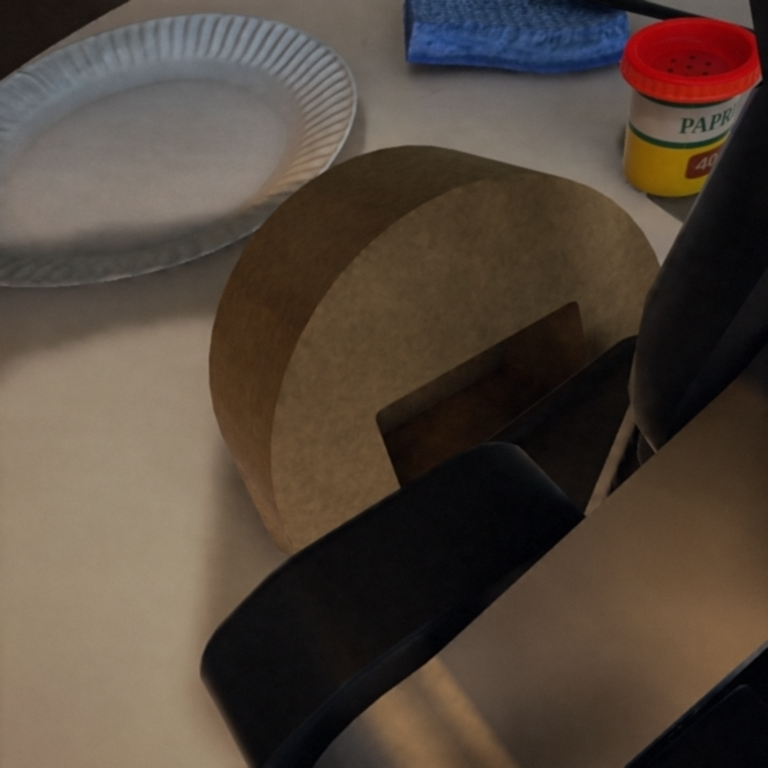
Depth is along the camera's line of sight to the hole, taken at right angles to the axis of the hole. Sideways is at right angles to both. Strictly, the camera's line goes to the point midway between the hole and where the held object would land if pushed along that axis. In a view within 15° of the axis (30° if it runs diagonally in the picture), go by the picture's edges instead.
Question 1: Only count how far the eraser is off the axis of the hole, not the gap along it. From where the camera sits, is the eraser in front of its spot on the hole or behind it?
behind

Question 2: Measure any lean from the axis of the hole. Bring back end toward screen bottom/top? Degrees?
Toward screen bottom, 2°

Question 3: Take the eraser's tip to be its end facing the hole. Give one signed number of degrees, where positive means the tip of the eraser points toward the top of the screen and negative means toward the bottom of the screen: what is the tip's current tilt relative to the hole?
-2

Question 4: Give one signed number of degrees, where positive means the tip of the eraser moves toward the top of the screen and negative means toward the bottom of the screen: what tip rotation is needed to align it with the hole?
2

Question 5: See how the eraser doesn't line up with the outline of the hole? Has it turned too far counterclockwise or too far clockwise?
counterclockwise

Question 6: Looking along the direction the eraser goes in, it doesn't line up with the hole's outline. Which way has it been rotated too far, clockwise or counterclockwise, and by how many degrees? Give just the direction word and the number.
counterclockwise 8

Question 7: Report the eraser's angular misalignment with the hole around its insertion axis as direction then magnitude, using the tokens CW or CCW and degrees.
CCW 8

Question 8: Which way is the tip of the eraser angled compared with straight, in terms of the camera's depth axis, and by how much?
Away from the camera, 6°

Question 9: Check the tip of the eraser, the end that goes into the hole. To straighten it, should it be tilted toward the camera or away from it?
Toward the camera
